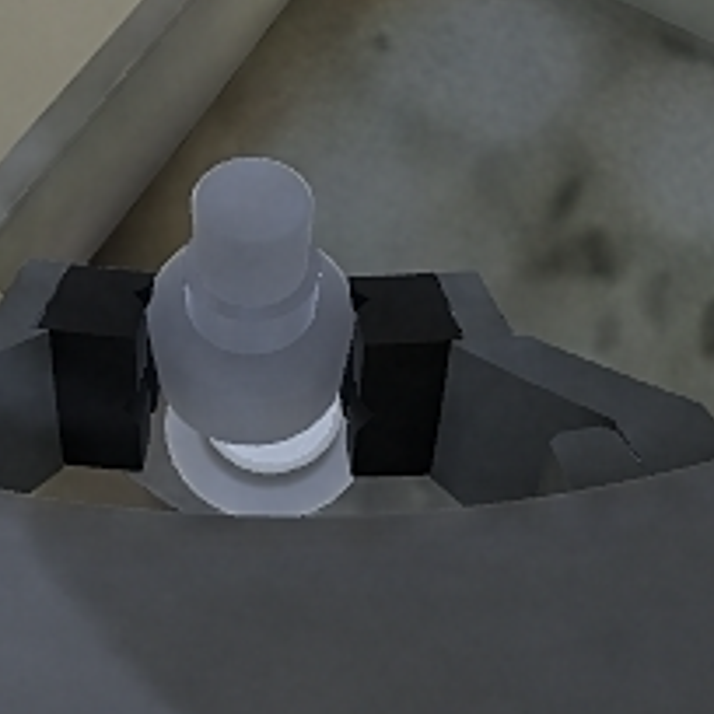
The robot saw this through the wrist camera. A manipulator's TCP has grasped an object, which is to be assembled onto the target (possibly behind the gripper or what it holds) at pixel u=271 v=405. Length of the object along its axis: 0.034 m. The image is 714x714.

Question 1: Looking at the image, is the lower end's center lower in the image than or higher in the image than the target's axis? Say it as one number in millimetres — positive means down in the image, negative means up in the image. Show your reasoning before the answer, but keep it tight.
Lower end at [250, 364], target at [271, 405]
Gap along the axis ≈ 3.8 mm
Pushed straight on, it lands at [250, 368]
Its miss has a component of 36.8 px up in the image
Scale that way ≈ 7.66 px/mm
Offset = 36.8 / 7.66 = 4.8 mm
Answer: -4.8
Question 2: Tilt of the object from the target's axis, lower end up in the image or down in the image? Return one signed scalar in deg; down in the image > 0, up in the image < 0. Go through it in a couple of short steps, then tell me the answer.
Lower end at [250, 364]
30 mm back along its center line: [252, 222]
If it were straight, that would be at [245, 321]
The difference has a component of 103.4 px up in the image
At about 10.77 px/mm, that's 103.4 / 10.77 = 9.6 mm
Its top leans asin(9.6 / 30) = 19° that way, so its lower end points down in the image
Answer: +19
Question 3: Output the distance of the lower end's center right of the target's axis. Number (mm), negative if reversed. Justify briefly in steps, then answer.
Lower end at [250, 364], target at [271, 405]
Gap along the axis ≈ 3.8 mm
Pushed straight on, it lands at [250, 368]
Its miss has a component of 21.3 px left
Scale that way ≈ 8.29 px/mm
Offset = 21.3 / 8.29 = 2.6 mm
Answer: -2.6
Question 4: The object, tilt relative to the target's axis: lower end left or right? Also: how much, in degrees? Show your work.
Lower end at [250, 364]
30 mm back along its center line: [252, 222]
If it were straight, that would be at [245, 321]
The difference has a component of 5.1 px right
At about 11.61 px/mm, that's 5.1 / 11.61 = 0.4 mm
Its top leans asin(0.4 / 30) = 1° that way, so its lower end points left
Answer: Left, 1°
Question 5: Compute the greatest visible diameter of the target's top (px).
136 px
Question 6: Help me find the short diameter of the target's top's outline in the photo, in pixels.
124 px
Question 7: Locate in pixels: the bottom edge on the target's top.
[271, 468]
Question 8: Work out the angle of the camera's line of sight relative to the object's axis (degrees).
26°
